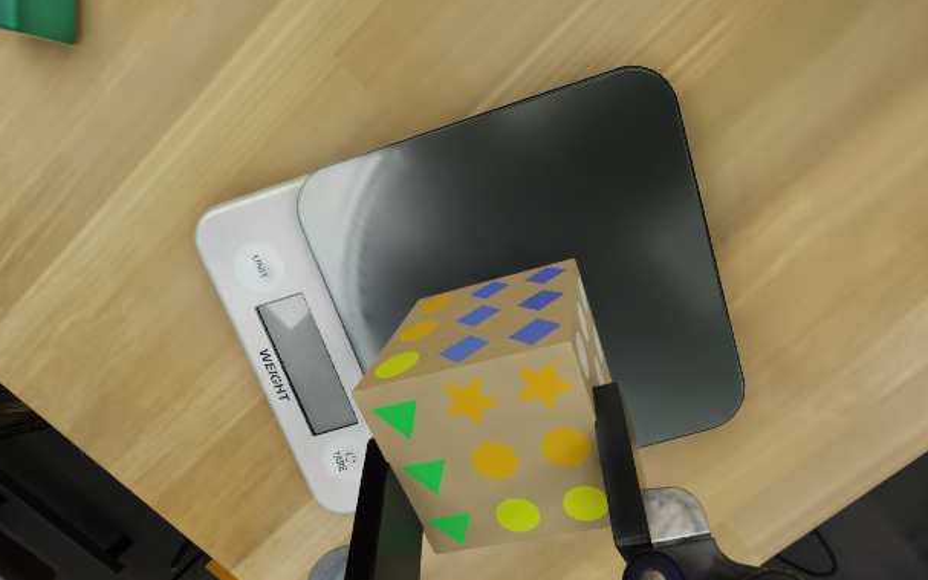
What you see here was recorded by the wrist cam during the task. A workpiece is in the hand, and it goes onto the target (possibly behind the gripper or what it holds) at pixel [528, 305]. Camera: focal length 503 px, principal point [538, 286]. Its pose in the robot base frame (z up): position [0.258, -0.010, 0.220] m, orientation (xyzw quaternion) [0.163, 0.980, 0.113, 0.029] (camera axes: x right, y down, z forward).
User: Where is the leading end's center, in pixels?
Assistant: [520, 349]
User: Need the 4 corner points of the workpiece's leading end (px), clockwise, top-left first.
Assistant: [418, 299], [574, 257], [616, 397], [474, 427]
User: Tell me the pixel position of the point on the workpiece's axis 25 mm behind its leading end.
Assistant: [511, 390]
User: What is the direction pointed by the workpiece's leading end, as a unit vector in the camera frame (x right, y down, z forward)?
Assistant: [0.08, -0.39, 0.92]
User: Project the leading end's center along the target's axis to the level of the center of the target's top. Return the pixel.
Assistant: [523, 325]
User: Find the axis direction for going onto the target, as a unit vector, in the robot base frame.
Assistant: [0.00, 0.00, -1.00]
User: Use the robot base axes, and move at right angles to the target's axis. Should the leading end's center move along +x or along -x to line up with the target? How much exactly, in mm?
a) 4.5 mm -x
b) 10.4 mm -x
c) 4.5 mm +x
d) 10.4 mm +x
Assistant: a
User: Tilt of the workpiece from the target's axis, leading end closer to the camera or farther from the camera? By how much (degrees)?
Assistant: 10° closer
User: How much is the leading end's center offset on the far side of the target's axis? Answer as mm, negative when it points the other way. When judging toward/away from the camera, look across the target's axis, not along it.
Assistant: 8.7
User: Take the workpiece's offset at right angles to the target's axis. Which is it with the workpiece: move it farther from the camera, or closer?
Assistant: Move it closer to the camera, 8.7 mm.
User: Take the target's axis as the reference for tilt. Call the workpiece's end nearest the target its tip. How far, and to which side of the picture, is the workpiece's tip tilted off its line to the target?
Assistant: 2° to the right
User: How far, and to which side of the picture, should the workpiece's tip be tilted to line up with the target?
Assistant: 2° to the left
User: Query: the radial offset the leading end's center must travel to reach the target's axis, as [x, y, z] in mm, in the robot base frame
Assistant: [-4.5, -7.4, 0.0]
